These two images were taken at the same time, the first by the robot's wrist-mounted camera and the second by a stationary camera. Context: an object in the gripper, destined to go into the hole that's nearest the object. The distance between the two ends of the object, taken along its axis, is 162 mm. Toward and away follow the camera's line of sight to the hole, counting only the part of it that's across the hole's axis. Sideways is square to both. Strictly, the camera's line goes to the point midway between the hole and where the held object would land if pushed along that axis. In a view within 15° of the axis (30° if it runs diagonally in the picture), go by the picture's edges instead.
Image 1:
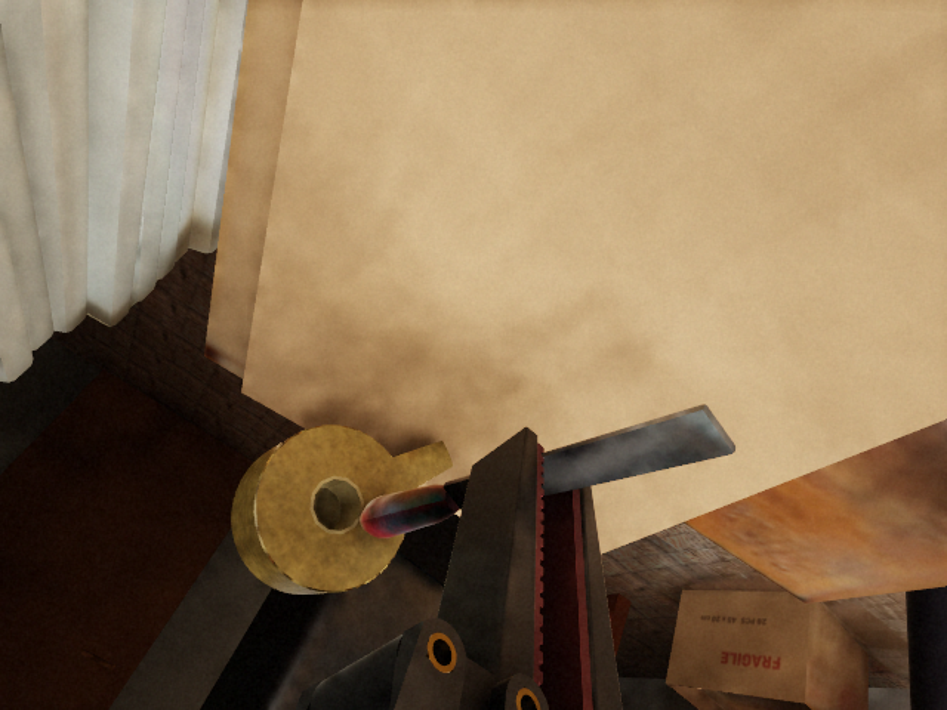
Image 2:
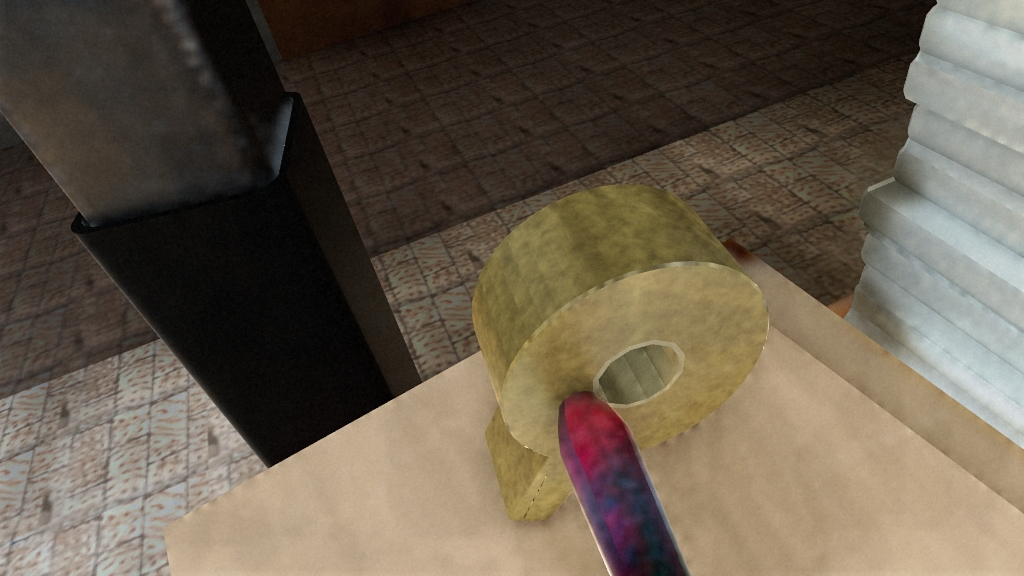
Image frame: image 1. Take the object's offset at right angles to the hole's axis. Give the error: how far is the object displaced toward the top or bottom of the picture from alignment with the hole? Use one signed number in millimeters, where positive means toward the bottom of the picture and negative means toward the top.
+10 mm
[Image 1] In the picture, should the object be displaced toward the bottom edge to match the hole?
No
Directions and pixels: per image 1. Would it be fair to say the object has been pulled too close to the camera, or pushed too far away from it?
pushed
